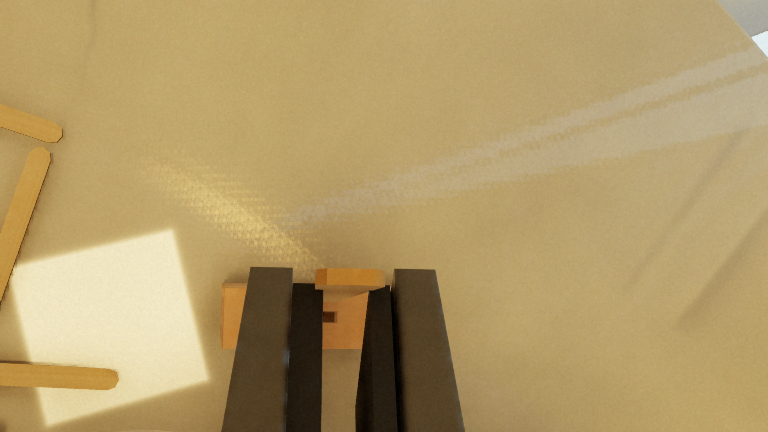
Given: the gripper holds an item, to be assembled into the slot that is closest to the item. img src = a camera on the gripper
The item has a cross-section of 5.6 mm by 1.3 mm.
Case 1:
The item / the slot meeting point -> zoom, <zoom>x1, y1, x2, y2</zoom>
<zoom>300, 260, 400, 360</zoom>
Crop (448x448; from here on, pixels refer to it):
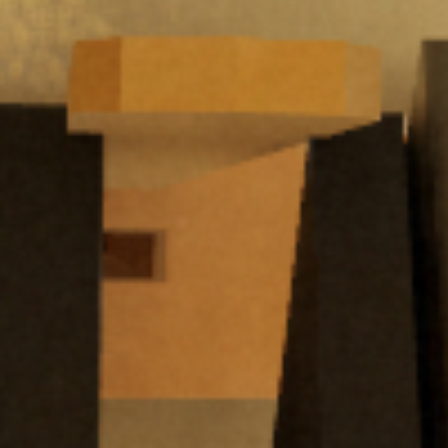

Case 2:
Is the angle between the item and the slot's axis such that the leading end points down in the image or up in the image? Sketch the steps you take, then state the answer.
Leading end at (102, 177)
50 mm back along its center line: (123, 161)
If it were straight, that would be at (270, 250)
The difference has a component of 90.0 px up in the image
At about 24.33 px/mm, that's 90.0 / 24.33 = 3.7 mm
Its back end leans asin(3.7 / 50) = 4° that way, so its leading end points down in the image
=> down

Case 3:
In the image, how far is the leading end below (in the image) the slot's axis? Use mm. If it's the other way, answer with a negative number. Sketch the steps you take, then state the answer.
Leading end at (102, 177), slot at (93, 255)
Gap along the axis ≈ 2.2 mm
Pushed straight in, it lands at (97, 175)
Its miss has a component of 80.8 px up in the image
Scale that way ≈ 18.18 px/mm
Offset = 80.8 / 18.18 = 4.4 mm
=> -4.4

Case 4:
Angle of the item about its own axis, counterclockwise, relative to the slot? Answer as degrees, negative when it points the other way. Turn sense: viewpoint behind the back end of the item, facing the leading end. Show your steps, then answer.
Across its leading end, its midline runs from (102, 189) to (102, 165)
Matched to the slot, that would run from (102, 189) to (102, 165)
So it's rolled about 0°
=> 0
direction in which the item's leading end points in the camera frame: [-0.09, 0.11, 0.99]
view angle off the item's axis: 1°
